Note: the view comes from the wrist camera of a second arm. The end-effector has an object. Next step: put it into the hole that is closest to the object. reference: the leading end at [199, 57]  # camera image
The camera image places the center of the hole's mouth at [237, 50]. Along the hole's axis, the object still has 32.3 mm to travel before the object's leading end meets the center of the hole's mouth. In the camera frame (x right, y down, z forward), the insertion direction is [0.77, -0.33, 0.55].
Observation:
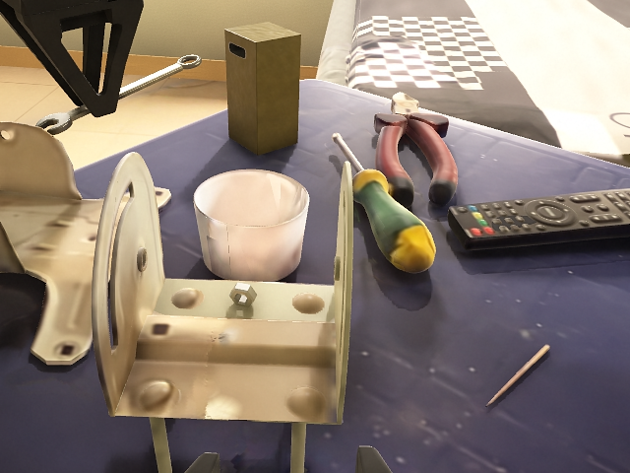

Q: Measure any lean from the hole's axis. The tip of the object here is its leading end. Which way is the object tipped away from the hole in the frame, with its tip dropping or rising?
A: rising

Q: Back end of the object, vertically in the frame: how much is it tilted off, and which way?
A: 12°, down

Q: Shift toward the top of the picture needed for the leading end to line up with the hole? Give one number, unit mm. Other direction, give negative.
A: -0.2

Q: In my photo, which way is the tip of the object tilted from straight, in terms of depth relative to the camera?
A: Toward the camera

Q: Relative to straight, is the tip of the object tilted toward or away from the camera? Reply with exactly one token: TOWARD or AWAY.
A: TOWARD
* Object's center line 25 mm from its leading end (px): [170, 70]
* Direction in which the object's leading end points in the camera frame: [0.73, -0.51, 0.45]
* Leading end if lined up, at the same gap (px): [199, 57]
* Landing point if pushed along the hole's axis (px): [237, 50]
